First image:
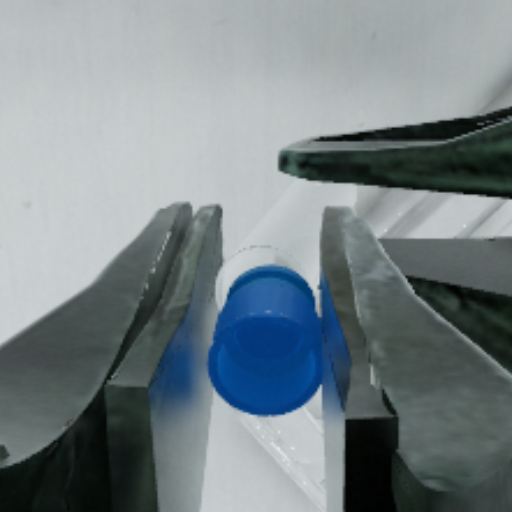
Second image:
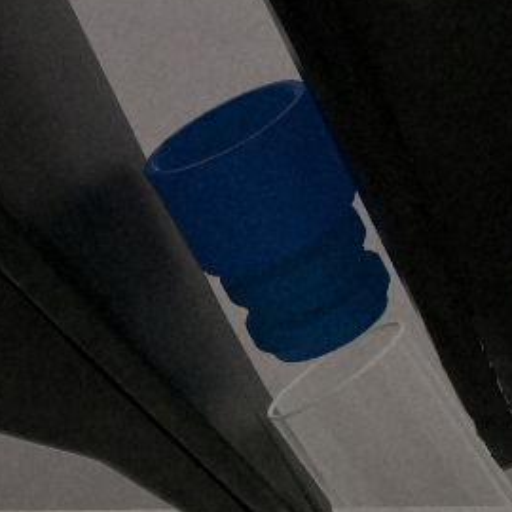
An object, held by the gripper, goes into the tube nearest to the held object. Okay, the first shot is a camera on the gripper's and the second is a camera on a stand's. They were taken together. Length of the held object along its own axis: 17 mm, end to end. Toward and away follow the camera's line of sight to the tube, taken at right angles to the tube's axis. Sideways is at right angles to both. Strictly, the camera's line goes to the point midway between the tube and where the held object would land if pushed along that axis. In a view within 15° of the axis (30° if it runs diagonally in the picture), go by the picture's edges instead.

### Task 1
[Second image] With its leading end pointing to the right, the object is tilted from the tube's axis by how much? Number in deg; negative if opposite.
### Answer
-6
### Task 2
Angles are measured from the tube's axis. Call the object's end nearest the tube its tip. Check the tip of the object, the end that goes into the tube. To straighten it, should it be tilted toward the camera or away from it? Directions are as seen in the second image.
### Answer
Toward the camera
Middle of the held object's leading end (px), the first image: (271, 300)
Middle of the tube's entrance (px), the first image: (262, 293)
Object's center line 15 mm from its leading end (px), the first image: (266, 359)
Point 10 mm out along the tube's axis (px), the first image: (247, 316)
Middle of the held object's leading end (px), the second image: (331, 326)
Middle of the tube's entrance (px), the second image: (334, 368)
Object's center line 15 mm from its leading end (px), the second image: (235, 148)
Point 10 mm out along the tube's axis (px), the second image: (256, 256)
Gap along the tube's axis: 2.8 mm
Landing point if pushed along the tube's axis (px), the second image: (352, 356)
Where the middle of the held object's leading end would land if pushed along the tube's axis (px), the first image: (274, 294)
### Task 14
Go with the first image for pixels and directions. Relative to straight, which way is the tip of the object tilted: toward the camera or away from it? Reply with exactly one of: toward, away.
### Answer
toward
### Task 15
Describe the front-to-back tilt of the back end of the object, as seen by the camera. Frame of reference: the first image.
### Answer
Leaning away from the camera
